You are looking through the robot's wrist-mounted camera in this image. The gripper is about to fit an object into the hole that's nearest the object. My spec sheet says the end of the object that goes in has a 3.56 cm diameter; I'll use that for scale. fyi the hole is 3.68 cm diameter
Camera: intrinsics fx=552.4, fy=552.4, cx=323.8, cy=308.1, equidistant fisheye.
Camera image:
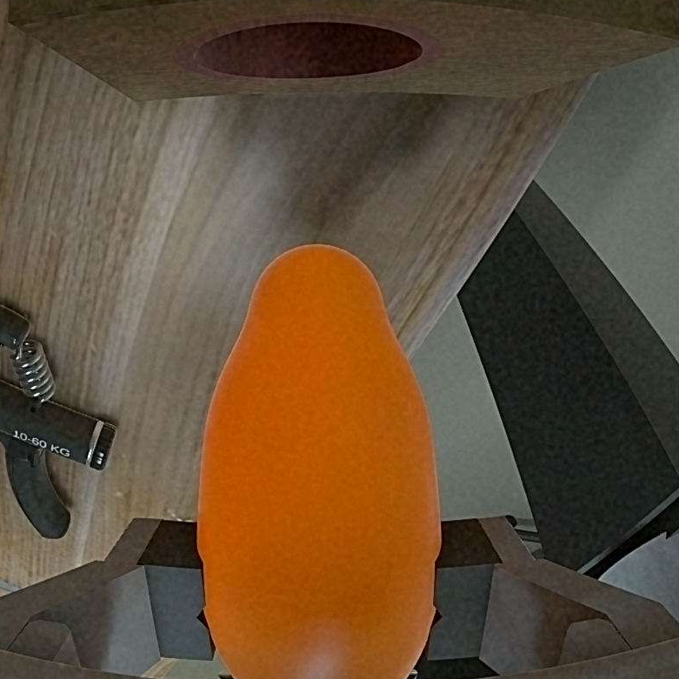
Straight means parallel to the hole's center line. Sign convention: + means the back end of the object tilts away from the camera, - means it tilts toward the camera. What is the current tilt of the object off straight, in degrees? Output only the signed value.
-23
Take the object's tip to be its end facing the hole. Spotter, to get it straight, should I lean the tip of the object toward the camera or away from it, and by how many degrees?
Toward the camera, 23°
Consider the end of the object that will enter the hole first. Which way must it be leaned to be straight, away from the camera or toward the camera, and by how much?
Toward the camera, 23°
